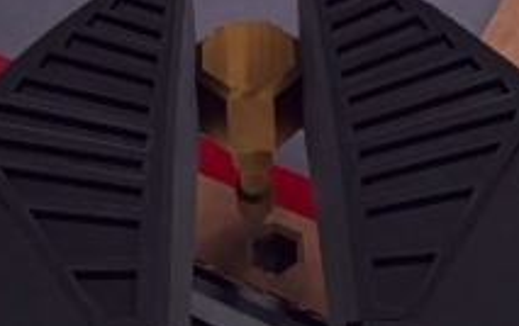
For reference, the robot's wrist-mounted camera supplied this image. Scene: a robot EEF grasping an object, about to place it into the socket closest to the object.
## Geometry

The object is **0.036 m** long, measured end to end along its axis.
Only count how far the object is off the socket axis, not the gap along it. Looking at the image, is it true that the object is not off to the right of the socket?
Yes
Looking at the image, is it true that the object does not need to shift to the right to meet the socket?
No
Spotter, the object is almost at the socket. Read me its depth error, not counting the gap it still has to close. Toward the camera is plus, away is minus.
-3.9 mm
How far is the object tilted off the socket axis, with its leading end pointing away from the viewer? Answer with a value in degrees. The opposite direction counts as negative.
0
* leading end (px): (256, 219)
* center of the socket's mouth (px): (275, 248)
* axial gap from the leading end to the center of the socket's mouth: 2.2 mm
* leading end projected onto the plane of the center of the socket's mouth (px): (256, 228)
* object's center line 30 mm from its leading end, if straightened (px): (251, 87)
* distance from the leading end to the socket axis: 4.8 mm
